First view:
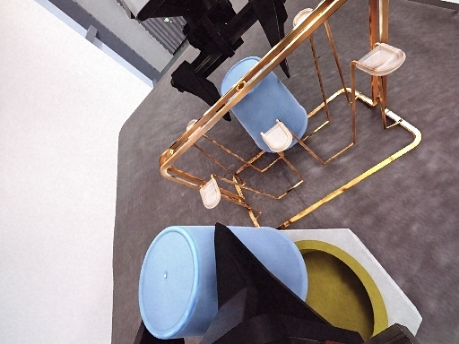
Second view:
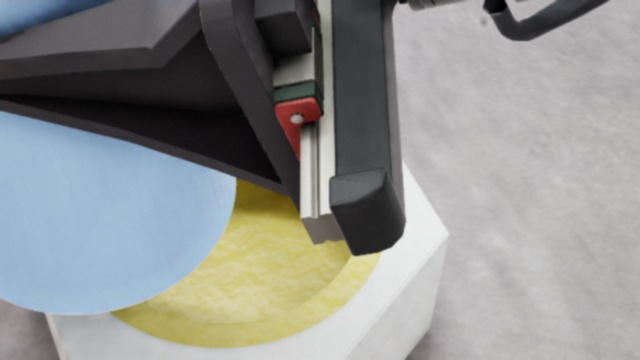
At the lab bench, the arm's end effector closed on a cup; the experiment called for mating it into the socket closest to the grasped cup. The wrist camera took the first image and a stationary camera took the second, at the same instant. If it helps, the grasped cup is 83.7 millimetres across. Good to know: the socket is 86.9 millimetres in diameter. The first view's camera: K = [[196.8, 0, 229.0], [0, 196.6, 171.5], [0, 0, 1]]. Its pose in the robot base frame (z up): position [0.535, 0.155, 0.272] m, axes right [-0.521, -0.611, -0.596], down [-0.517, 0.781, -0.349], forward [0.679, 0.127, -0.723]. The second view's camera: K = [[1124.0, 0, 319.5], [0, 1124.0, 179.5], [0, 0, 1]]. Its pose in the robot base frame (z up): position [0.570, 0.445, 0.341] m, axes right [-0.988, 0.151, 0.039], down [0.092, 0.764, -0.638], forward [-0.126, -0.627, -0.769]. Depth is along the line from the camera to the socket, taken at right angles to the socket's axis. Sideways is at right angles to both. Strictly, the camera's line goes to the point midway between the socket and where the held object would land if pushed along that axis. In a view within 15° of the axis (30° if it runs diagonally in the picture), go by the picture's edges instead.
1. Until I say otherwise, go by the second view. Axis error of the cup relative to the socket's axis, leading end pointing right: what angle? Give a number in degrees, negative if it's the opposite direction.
2
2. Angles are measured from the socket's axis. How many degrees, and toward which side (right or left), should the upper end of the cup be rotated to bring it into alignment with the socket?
2° to the right
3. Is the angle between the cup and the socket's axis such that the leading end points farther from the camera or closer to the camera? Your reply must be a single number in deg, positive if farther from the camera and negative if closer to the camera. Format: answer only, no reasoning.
3
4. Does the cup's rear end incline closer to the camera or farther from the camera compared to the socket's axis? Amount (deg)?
3 degrees closer
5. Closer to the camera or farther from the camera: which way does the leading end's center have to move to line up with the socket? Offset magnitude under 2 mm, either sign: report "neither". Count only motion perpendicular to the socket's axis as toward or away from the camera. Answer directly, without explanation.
Farther
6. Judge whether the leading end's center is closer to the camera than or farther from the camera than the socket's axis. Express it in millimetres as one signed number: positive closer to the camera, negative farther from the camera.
11.0
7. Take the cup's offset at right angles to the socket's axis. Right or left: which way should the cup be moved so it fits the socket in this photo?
right
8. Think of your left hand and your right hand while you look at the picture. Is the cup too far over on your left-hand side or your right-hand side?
It's too far over on the left-hand side.
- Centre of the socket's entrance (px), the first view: (314, 300)
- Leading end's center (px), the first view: (263, 272)
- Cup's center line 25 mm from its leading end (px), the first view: (248, 273)
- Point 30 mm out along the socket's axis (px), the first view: (304, 304)
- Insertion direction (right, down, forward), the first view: [0.60, 0.35, 0.72]
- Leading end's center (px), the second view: (92, 190)
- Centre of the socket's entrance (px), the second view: (226, 208)
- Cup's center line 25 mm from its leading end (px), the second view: (77, 136)
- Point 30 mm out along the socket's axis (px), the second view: (224, 146)
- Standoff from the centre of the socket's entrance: 29.4 mm
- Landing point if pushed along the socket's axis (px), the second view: (103, 250)
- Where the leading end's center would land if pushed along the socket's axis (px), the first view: (276, 271)
